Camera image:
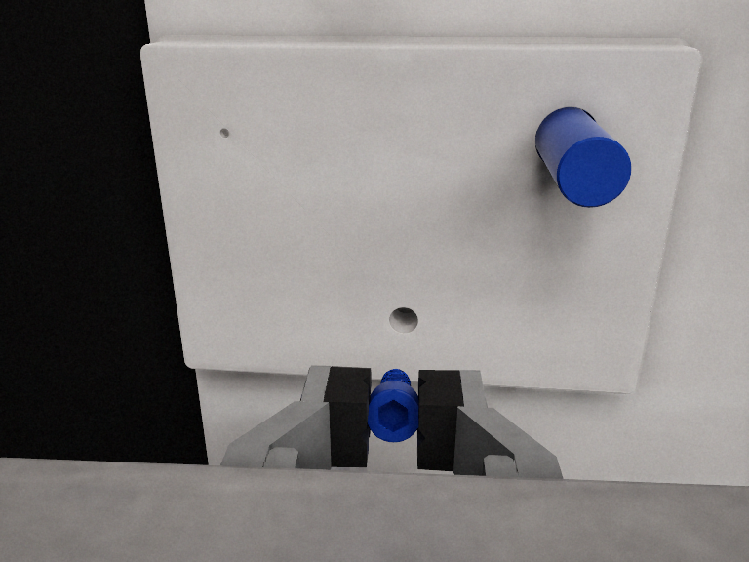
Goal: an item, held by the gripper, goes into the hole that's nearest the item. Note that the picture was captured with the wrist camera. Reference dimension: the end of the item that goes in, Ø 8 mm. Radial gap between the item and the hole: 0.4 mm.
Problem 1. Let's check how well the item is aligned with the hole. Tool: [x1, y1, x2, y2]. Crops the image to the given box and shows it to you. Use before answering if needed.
[290, 290, 510, 510]
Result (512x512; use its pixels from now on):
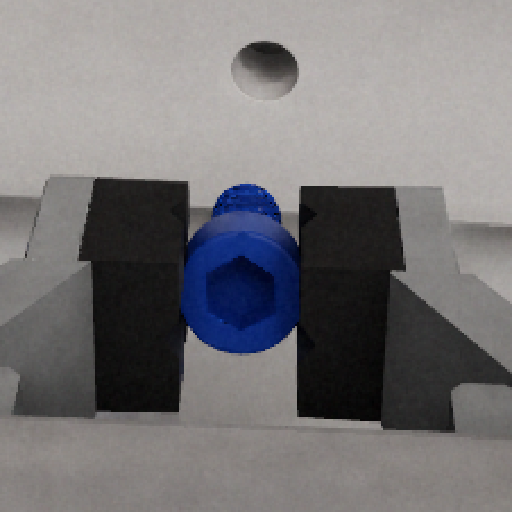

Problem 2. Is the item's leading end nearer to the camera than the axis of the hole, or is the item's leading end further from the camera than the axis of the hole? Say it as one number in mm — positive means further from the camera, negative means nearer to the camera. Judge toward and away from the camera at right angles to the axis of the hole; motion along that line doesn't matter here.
1.7

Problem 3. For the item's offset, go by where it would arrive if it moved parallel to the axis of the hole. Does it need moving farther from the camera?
No.

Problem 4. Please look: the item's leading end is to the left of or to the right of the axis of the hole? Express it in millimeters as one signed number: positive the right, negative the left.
0.3

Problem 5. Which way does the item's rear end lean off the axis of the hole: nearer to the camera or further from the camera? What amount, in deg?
18 degrees nearer

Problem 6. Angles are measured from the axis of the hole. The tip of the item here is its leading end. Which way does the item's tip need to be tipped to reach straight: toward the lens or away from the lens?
Toward the lens, by 18°.

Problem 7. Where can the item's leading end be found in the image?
(246, 217)

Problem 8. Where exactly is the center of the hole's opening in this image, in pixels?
(264, 71)

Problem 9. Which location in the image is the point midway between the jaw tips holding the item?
(244, 230)

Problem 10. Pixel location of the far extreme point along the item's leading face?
(242, 250)

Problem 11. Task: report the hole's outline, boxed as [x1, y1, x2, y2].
[232, 42, 297, 100]

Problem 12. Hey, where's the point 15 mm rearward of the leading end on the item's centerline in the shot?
(243, 254)

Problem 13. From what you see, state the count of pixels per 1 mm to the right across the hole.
7.3

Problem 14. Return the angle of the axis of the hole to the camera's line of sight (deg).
28

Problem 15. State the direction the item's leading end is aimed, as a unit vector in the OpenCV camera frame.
[0.05, -0.11, 0.99]

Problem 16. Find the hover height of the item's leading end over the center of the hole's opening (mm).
33.2

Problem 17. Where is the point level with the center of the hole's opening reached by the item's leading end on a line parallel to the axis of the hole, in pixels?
(265, 82)

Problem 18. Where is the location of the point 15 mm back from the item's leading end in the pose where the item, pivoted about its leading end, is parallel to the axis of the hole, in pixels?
(235, 294)
